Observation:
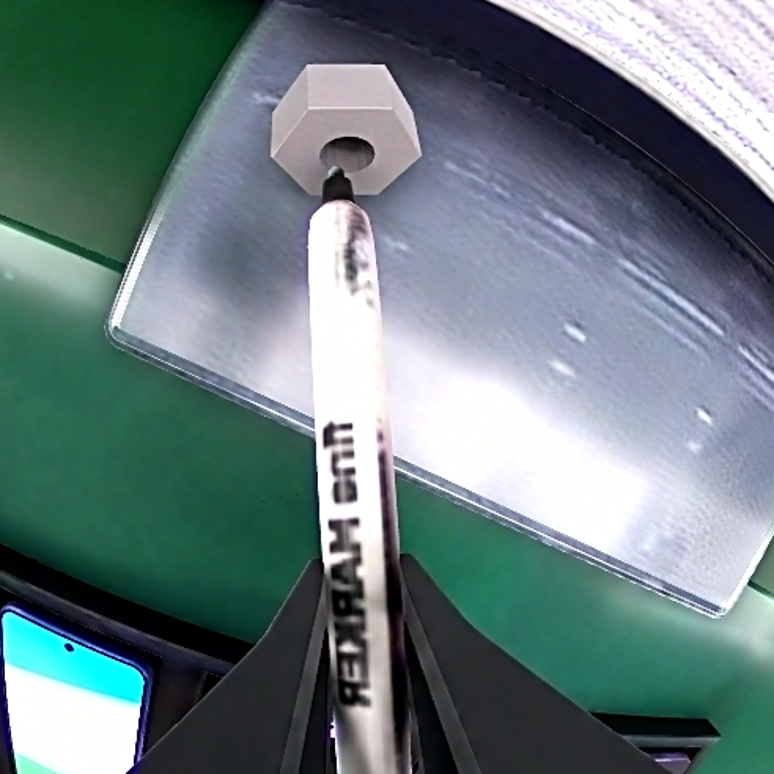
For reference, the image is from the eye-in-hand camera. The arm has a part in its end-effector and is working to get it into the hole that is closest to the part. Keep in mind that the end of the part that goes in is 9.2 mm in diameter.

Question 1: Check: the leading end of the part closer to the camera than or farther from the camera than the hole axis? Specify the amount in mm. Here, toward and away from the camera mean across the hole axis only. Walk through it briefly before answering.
Leading end at (336, 167), hole at (347, 155)
Gap along the axis ≈ 3.0 mm
Pushed straight in, it lands at (335, 160)
Its miss has a component of 3.9 px farther from the camera
Scale that way ≈ 2.39 px/mm
Offset = 3.9 / 2.39 = 1.6 mm
So: 1.6 mm farther
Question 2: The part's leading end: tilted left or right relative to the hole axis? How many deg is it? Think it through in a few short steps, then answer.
Leading end at (336, 167)
50 mm back along its center line: (346, 330)
If it were straight, that would be at (347, 329)
The difference has a component of 0.3 px left
At about 4.36 px/mm, that's 0.3 / 4.36 = 0.1 mm
Its rear end leans asin(0.1 / 50) = 0° that way
So: 0 degrees
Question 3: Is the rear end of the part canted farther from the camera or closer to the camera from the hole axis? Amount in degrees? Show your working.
If it were straight, the part would be seen about 47° from end-on
It's seen about 48° from end-on
Its rear end leans 48 - 47 = 1° farther from the camera, so its leading end points closer to the camera
So: 1 degree farther
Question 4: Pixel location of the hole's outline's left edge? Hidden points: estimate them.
(319, 157)
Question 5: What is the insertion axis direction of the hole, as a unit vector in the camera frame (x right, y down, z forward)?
[-0.06, -0.98, 0.20]
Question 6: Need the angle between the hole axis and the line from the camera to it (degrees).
46
